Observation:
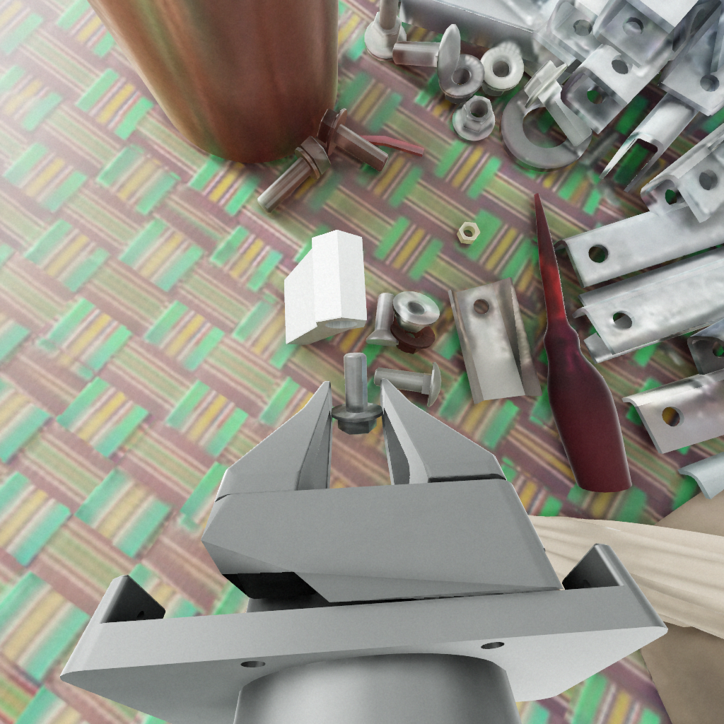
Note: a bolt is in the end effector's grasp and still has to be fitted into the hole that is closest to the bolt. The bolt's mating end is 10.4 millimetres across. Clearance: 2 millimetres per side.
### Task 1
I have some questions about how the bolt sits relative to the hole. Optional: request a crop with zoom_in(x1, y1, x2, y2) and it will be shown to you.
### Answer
zoom_in(260, 290, 430, 460)
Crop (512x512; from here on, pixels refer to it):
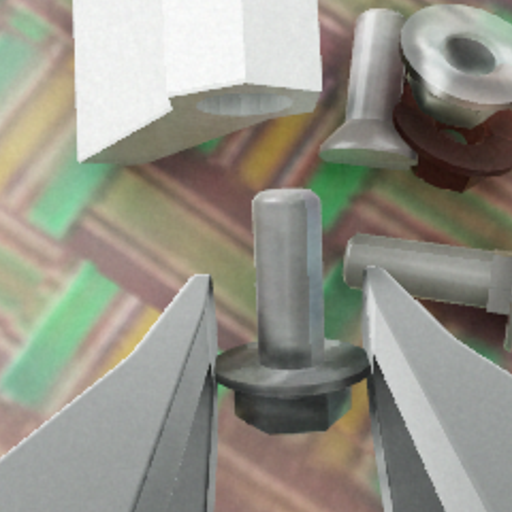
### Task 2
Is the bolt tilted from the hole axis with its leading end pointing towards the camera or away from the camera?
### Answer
towards
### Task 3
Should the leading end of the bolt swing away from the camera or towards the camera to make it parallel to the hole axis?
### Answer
away
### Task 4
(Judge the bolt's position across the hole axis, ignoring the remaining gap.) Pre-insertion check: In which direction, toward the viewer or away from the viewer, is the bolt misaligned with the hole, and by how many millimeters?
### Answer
Away from the viewer, 4.7 mm
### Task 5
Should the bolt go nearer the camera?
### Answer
Yes
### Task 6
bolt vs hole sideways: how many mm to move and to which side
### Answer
5.5 mm, left
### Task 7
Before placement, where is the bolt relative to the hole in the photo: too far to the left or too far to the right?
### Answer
It's too far to the right.
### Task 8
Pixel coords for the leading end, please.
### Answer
(286, 191)
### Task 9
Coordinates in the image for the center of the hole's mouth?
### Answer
(244, 104)
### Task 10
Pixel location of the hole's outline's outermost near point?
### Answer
(243, 92)
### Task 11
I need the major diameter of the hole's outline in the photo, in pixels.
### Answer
96 px
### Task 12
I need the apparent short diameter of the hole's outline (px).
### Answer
23 px
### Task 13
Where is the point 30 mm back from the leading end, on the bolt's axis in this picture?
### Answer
(292, 381)
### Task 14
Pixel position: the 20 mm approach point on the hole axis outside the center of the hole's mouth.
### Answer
(251, 238)
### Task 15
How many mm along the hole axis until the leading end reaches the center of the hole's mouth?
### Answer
12.7 mm
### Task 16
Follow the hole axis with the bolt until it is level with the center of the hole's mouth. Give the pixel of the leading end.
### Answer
(281, 110)
